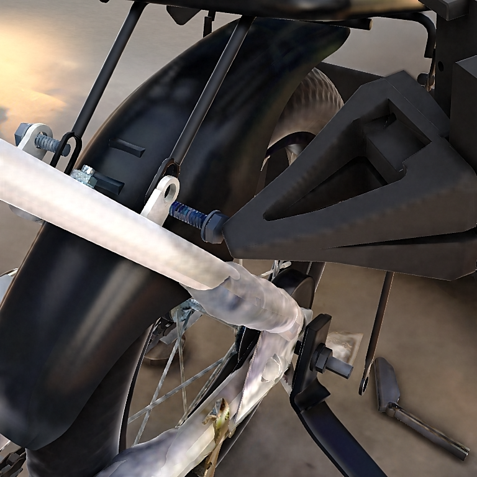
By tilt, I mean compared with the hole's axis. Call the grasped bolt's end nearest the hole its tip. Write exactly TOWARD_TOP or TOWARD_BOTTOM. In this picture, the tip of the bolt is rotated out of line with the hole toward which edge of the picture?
TOWARD_TOP

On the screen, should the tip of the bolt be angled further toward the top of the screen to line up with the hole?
No

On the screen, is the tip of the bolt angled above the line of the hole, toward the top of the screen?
Yes

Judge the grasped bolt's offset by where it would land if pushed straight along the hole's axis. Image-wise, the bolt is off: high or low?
Low

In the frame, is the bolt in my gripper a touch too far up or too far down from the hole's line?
down

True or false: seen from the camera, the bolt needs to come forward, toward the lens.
False

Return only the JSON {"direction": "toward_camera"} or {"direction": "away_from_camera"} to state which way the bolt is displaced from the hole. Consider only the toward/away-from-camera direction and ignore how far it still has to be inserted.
{"direction": "toward_camera"}

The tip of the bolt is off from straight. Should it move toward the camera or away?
toward
